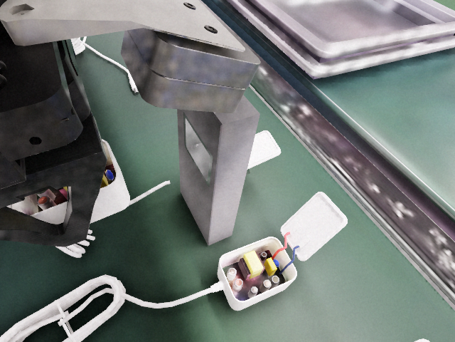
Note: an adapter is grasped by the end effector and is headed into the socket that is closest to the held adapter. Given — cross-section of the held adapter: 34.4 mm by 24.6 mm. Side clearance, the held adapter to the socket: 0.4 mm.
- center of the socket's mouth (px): (196, 150)
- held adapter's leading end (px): (120, 171)
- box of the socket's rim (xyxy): [185, 117, 210, 183]
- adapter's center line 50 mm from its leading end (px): (21, 208)
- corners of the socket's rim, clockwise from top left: (185, 117), (210, 155), (207, 183), (185, 146)
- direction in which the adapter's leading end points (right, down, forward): [0.90, -0.37, 0.25]
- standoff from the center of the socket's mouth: 46.7 mm
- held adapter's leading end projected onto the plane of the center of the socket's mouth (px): (199, 147)
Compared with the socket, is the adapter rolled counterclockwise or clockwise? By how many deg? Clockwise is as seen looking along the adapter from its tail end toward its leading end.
0 deg
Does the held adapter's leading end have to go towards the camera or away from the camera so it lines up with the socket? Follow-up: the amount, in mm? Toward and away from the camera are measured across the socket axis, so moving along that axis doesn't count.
away, 7.5 mm
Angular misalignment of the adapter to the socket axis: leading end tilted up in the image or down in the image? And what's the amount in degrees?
up, 4 deg
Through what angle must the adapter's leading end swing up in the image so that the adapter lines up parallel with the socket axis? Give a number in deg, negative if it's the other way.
-4
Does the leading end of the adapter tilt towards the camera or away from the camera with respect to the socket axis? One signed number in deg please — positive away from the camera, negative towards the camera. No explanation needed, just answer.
-7
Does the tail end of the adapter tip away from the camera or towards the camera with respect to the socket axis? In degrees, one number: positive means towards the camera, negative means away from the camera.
-7
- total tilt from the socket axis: 8 deg
